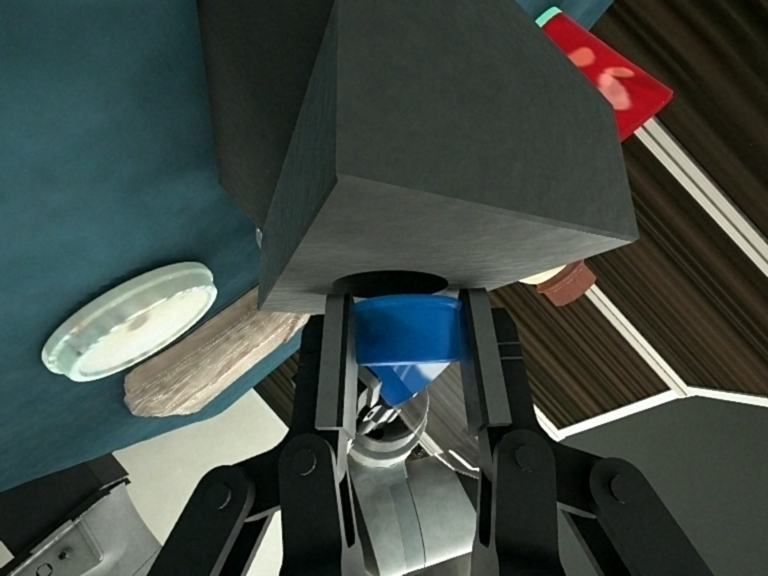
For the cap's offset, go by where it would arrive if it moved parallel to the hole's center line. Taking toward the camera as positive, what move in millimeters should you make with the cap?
2 mm
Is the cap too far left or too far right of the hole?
right
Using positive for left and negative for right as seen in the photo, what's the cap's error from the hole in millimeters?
-5 mm
